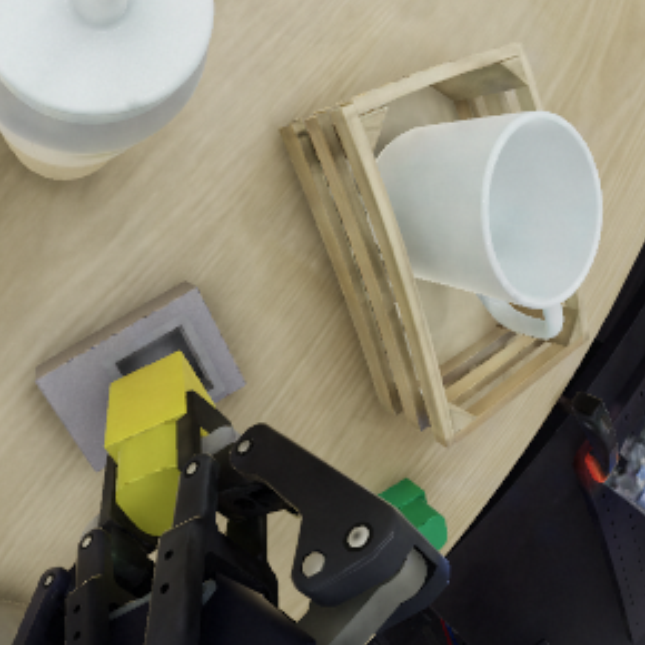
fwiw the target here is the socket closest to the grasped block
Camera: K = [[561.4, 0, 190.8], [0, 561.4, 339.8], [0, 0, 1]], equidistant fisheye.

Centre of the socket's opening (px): (165, 376)
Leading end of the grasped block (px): (163, 396)
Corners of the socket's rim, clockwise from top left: (113, 363), (181, 324), (215, 387), (150, 425)
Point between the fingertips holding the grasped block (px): (168, 438)
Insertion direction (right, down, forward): [-0.25, -0.24, 0.94]
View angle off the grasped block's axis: 36°
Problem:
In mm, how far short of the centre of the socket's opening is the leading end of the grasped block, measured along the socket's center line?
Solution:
Can't tell exactly from this far: probably 15 to 39 mm. A closer look would settle it.
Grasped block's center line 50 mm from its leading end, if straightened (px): (197, 448)
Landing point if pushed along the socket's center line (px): (154, 381)
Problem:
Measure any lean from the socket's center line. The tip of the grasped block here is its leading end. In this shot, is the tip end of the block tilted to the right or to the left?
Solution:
It's tilted to the right.
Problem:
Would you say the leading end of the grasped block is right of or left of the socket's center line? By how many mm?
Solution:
Left, 4.8 mm
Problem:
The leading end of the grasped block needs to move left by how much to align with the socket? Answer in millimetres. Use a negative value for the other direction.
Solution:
-4.8
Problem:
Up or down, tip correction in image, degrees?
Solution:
Down 16°
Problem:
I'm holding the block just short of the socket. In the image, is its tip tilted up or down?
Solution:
Up
